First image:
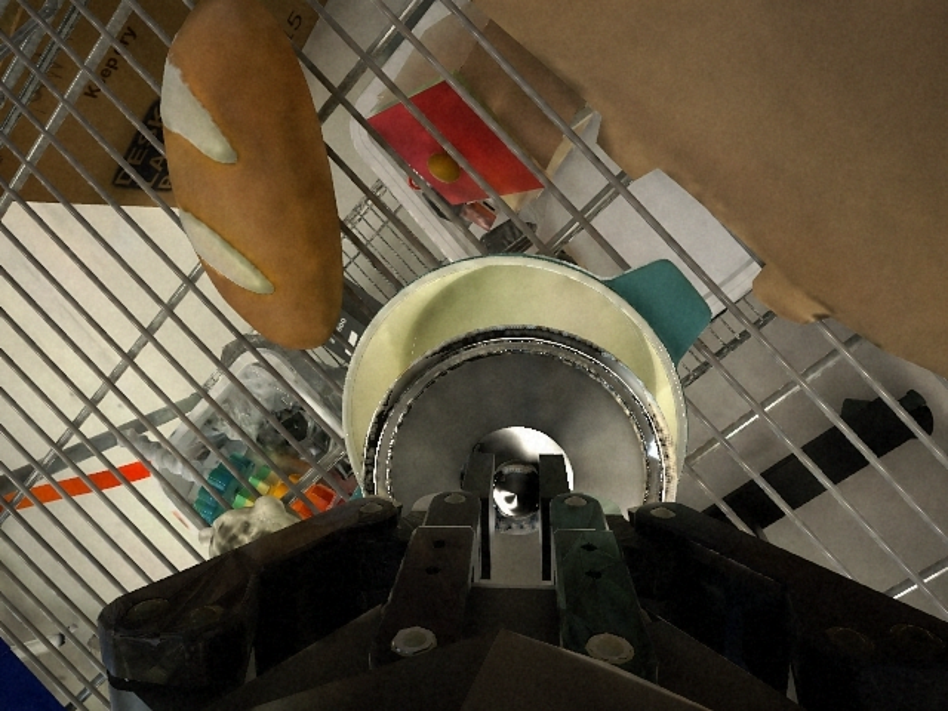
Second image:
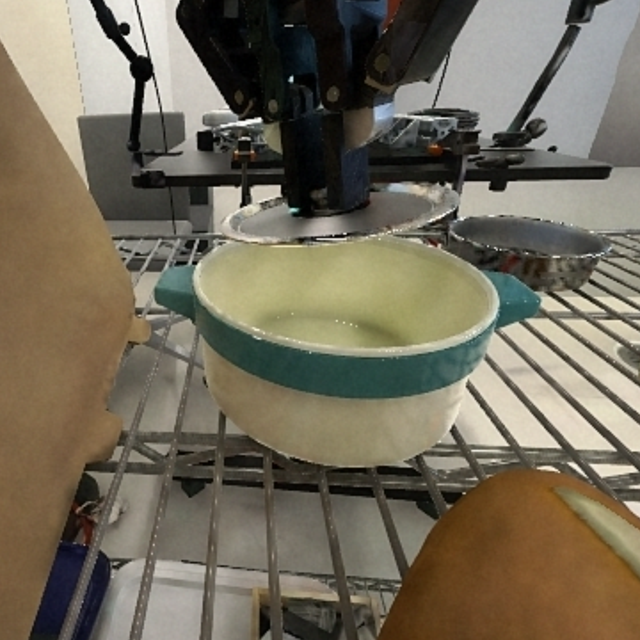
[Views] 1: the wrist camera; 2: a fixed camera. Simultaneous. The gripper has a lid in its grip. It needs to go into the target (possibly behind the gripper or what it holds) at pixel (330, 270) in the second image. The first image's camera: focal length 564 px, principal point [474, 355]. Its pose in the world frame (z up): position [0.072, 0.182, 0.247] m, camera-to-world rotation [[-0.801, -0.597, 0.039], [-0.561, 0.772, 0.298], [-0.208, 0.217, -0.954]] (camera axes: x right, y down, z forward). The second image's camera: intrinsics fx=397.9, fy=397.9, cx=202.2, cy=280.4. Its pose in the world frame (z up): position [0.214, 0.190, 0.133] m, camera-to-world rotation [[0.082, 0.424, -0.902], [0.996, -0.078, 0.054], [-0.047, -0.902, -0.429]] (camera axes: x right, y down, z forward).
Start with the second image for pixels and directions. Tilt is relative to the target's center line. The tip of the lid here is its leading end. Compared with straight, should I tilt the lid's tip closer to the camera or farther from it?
Farther from the camera.
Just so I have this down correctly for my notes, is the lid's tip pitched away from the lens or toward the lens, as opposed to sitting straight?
Toward
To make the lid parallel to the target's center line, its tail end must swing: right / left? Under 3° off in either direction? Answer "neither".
right
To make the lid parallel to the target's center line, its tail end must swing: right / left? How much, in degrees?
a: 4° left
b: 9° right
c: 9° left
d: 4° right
b
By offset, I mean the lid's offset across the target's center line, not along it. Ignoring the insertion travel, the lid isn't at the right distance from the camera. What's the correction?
Bring it closer to the camera.
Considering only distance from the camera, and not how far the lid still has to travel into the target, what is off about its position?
It is too far from the camera
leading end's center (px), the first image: [516, 476]
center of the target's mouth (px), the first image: [503, 432]
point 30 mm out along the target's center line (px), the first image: [488, 466]
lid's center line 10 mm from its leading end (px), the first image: [516, 489]
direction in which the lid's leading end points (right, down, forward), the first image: [0.06, -0.16, 0.98]
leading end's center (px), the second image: [328, 216]
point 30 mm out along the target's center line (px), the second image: [337, 205]
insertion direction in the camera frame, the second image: [0.05, 0.90, 0.43]
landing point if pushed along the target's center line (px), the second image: [324, 262]
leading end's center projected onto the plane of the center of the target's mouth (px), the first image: [524, 450]
